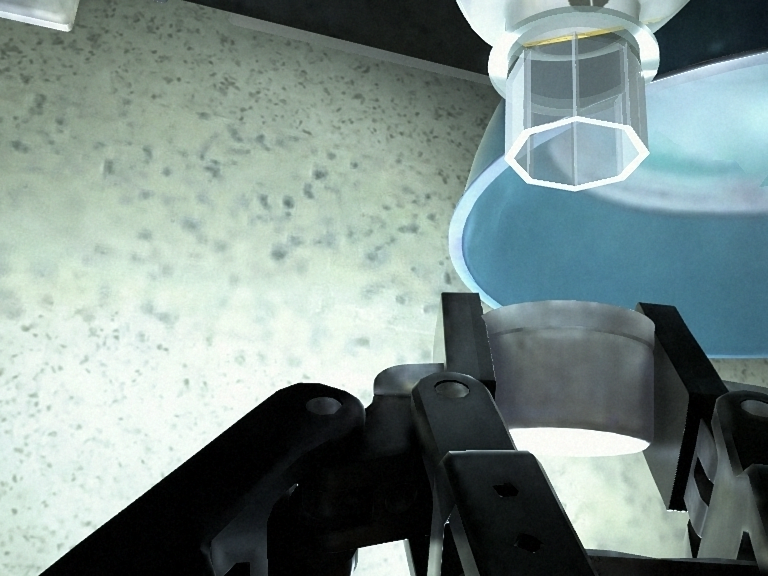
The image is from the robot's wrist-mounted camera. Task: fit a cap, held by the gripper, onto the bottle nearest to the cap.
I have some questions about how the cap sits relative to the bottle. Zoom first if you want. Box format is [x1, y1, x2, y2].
[308, 110, 768, 570]
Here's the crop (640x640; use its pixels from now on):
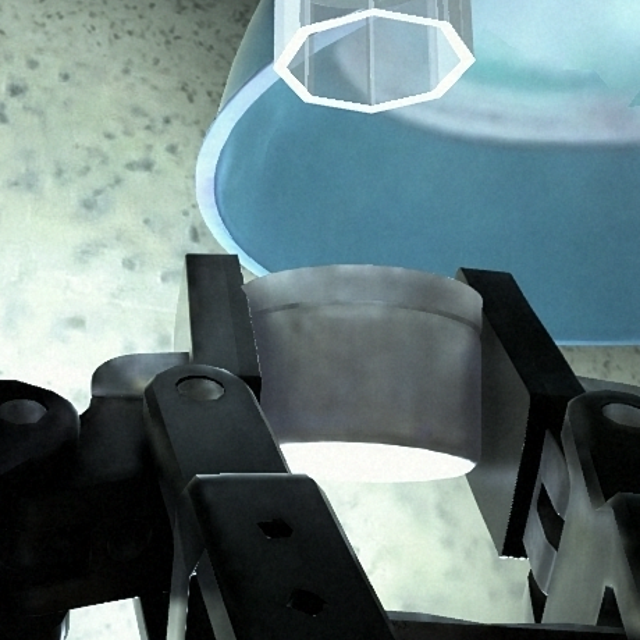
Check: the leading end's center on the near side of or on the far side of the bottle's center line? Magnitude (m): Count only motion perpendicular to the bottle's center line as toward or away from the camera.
far side, 0.0056 m
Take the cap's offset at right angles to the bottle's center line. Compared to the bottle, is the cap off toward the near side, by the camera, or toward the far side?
Toward the far side, 5.6 mm.
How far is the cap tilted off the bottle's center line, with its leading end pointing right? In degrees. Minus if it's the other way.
1.6
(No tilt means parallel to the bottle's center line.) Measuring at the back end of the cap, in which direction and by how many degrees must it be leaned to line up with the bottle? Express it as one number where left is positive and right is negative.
-1.6°
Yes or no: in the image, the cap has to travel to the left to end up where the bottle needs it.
No
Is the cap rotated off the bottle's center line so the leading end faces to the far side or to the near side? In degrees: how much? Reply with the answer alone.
near side, 6.7°
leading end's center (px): (355, 296)
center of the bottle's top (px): (372, 64)
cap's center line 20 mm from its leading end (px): (354, 449)
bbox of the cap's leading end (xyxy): [233, 263, 481, 324]
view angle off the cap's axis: 75.5°
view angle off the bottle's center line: 58.3°
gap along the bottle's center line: 0.0317 m
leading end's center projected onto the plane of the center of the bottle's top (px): (352, 87)
